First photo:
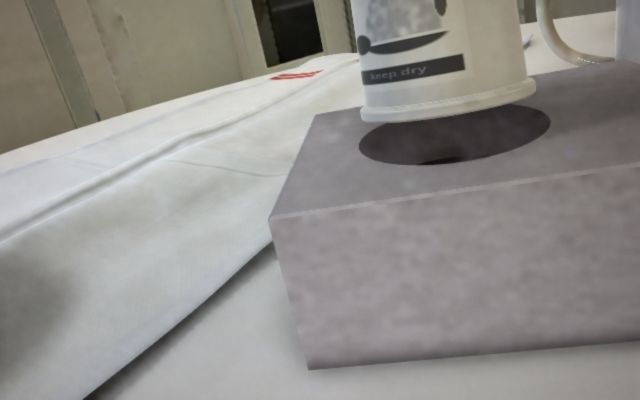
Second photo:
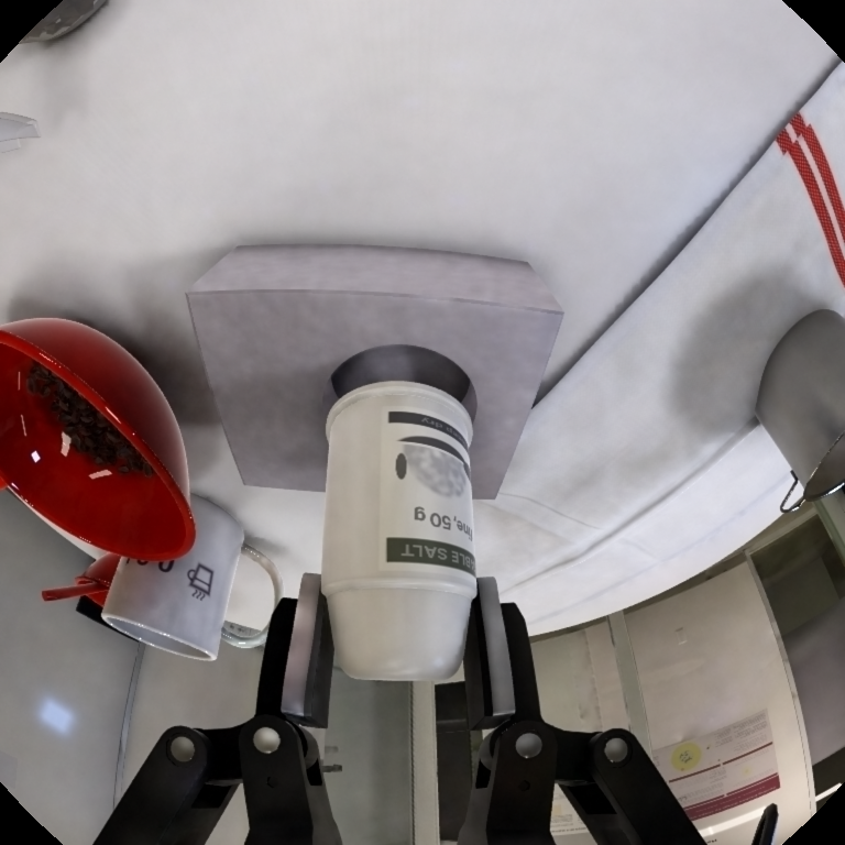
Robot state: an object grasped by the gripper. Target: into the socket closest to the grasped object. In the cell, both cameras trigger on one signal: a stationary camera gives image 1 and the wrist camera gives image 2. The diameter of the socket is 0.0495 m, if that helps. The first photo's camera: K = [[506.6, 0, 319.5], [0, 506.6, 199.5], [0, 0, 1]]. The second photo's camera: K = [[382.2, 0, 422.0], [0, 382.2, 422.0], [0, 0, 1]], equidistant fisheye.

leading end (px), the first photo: (445,105)
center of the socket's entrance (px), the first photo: (449,130)
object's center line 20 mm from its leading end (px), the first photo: (435,28)
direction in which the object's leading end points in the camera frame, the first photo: [0.19, 0.95, 0.25]
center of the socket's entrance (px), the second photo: (399,411)
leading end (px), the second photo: (399,431)
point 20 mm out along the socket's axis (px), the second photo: (398,458)
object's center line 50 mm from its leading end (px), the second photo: (395,592)
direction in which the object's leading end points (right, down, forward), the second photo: [-0.01, -0.78, 0.63]
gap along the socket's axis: 6.3 mm
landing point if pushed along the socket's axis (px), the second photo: (399,418)
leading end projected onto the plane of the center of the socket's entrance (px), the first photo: (447,127)
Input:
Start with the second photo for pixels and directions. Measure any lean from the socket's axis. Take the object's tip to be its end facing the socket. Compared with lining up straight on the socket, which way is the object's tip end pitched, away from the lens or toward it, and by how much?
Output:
Toward the lens, 8°
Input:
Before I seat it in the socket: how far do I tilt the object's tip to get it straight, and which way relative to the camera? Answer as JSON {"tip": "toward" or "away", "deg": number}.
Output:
{"tip": "away", "deg": 8}
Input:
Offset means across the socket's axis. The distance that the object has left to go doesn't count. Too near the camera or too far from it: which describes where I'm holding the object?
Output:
Too far from it.
